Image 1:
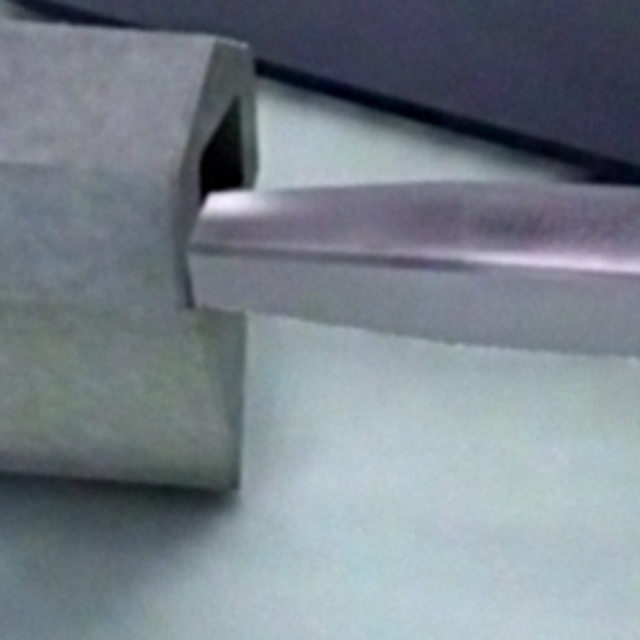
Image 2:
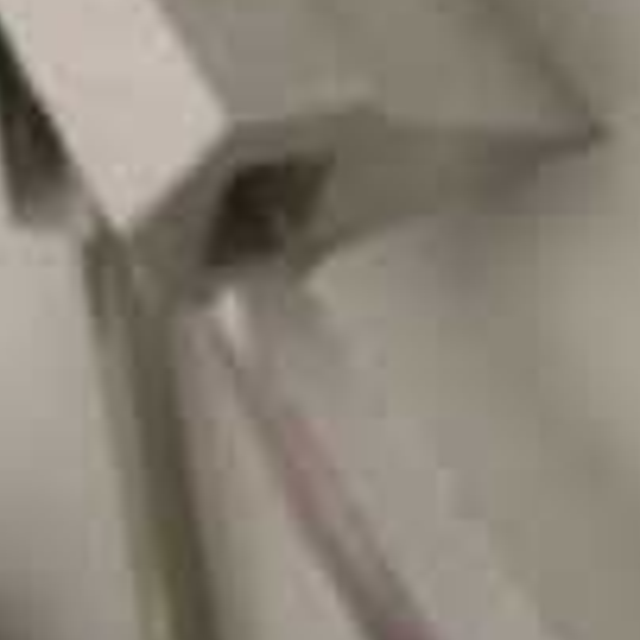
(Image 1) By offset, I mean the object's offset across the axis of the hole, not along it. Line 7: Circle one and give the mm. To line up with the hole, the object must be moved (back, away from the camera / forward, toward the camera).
Back, away from the camera, 6.2 mm
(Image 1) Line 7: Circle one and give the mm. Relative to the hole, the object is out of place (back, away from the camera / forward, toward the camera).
Forward, toward the camera, 6.2 mm
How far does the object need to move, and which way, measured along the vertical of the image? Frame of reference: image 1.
4.9 mm toward the top
